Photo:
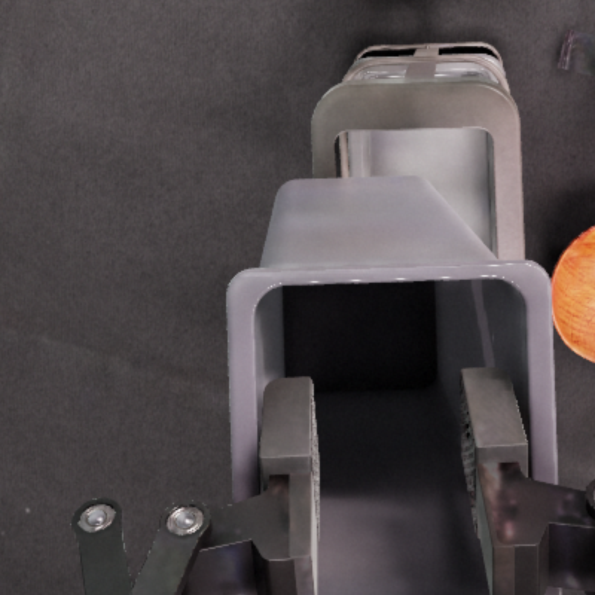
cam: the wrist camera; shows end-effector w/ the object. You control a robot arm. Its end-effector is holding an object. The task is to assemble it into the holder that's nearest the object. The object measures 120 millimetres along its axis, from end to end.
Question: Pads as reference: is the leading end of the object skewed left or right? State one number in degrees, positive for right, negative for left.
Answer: -2

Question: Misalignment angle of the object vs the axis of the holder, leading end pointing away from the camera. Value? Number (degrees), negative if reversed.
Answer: +5

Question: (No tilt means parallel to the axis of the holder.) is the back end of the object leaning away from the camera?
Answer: no

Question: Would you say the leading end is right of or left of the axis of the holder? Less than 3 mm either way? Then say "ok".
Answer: Left

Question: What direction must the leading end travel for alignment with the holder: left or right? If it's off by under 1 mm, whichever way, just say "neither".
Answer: Right

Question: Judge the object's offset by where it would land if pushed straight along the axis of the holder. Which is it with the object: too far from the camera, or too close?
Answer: Too far from the camera, 11.7 mm.

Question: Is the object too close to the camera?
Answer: No.

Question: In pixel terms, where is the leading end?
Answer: (358, 284)

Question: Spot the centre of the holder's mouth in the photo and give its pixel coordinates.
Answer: (416, 236)

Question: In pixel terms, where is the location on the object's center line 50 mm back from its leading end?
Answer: (369, 339)

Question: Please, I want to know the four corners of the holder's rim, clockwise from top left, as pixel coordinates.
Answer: (332, 131), (493, 127), (501, 344), (341, 343)

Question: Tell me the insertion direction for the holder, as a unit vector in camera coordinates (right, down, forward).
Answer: [0.14, -0.04, 0.99]

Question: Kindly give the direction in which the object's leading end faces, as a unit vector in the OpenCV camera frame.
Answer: [0.00, 0.01, 1.00]

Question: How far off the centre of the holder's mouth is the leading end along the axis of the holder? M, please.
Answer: Unclear when looking along the axis: about 0.0120 to 0.0440 m. A side view would settle it.

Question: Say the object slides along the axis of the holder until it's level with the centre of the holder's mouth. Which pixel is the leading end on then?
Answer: (364, 264)

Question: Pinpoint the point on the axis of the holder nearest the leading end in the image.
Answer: (413, 255)

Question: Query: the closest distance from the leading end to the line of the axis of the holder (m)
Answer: 0.0172 m

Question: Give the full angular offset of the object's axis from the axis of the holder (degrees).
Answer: 9°
